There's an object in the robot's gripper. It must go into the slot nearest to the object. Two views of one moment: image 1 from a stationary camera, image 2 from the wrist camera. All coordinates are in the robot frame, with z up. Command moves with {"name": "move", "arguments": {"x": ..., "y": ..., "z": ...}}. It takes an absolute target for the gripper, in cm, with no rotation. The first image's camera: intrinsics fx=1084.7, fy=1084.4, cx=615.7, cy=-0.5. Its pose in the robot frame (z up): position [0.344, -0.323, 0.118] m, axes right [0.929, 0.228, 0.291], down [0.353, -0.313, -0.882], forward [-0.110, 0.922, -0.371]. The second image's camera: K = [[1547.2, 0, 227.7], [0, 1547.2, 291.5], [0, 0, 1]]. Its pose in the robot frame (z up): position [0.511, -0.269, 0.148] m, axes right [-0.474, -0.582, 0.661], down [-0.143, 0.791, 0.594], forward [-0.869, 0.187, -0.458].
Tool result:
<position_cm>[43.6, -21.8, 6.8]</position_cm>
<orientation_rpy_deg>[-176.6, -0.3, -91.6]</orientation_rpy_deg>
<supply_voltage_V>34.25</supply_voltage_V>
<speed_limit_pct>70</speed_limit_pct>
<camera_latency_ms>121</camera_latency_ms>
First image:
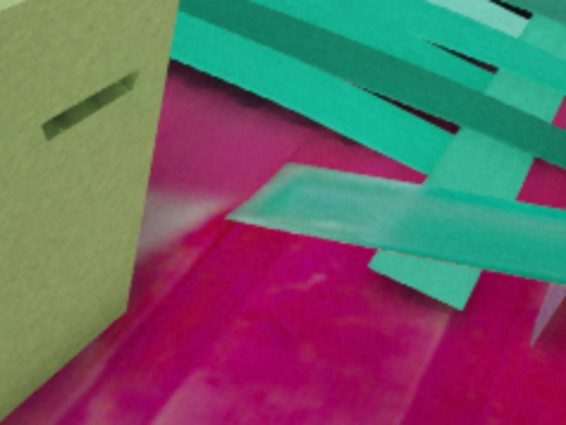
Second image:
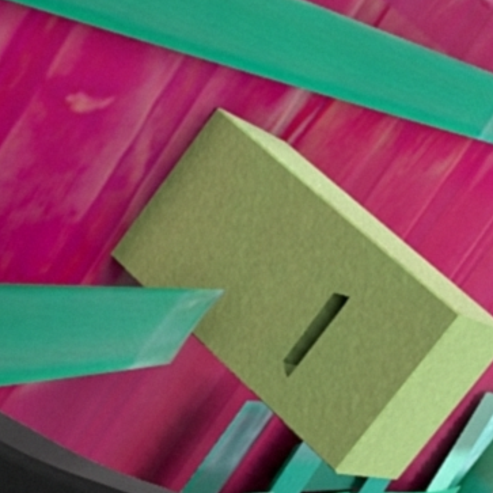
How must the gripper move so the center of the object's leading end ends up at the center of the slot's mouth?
{"name": "move", "arguments": {"x": 41.8, "y": -22.6, "z": 7.7}}
